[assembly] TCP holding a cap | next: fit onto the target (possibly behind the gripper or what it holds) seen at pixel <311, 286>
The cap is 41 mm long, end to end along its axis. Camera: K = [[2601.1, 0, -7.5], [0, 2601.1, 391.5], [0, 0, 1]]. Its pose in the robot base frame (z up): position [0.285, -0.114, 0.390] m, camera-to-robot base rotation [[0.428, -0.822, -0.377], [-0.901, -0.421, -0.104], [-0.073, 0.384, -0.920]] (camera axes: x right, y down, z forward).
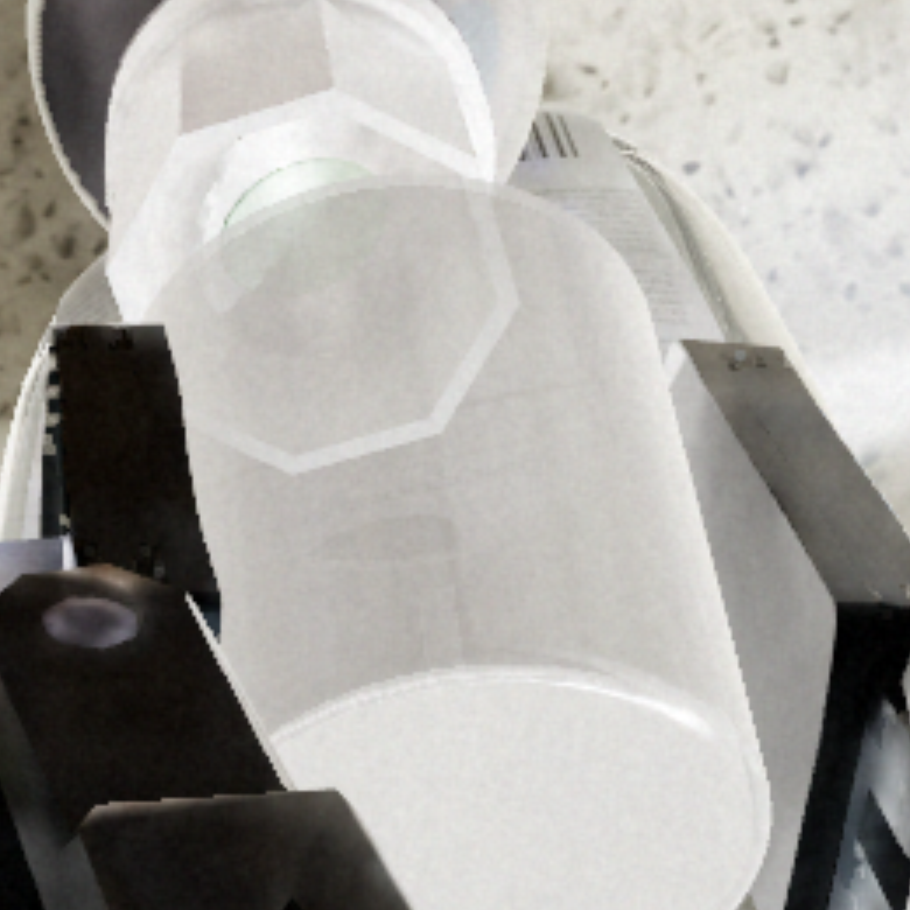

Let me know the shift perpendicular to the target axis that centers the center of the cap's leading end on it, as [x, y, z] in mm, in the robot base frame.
[-0.8, 4.6, 0.0]

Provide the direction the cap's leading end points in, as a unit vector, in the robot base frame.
[0.26, 0.21, -0.94]

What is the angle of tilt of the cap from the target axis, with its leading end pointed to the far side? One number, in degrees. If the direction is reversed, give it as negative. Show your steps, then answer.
Leading end at (387, 385)
30 mm back along its center line: (447, 719)
If it were straight, that would be at (422, 585)
The difference has a component of 150.4 px to the far side
At about 15.19 px/mm, that's 150.4 / 15.19 = 9.9 mm
Its tail end leans asin(9.9 / 30) = 19° that way, so its leading end points to the near side
Answer: -19

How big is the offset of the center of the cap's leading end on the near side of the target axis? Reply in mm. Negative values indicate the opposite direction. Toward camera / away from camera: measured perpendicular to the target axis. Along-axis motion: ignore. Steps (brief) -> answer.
Leading end at (387, 385), target at (311, 286)
Gap along the axis ≈ 15.6 mm
Pushed straight on, it lands at (373, 304)
Its miss has a component of 26.5 px to the far side
Scale that way ≈ 12.77 px/mm
Offset = 26.5 / 12.77 = 2.1 mm
Answer: -2.1

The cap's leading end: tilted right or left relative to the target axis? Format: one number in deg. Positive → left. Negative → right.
+1
